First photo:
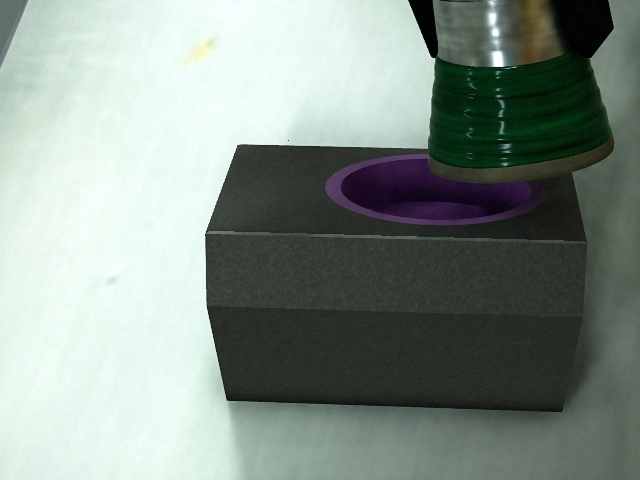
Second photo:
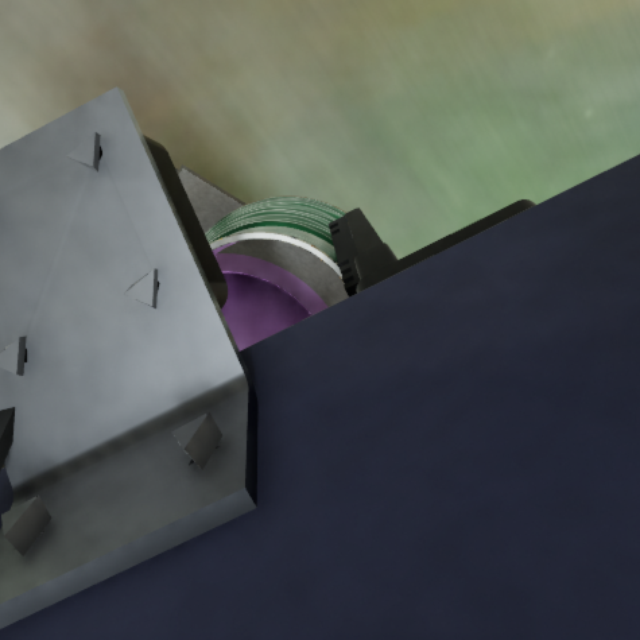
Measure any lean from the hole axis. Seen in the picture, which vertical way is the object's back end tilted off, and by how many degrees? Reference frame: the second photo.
Down, 6°

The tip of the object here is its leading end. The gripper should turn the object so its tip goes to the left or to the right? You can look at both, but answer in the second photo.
So the tip goes to the left.

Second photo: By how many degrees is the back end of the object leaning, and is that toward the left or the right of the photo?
6°, toward the left.

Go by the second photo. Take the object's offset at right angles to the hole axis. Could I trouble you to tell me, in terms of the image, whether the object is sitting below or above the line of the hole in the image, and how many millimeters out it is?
Above, 19.9 mm

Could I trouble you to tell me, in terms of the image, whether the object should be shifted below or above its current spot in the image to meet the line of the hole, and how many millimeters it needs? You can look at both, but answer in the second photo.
Below, 19.9 mm

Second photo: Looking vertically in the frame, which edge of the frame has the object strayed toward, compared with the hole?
The top edge

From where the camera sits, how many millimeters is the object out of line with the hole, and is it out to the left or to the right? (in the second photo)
17.6 mm, to the right

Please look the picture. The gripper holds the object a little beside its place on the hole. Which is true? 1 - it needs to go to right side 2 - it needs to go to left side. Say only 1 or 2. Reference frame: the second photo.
2
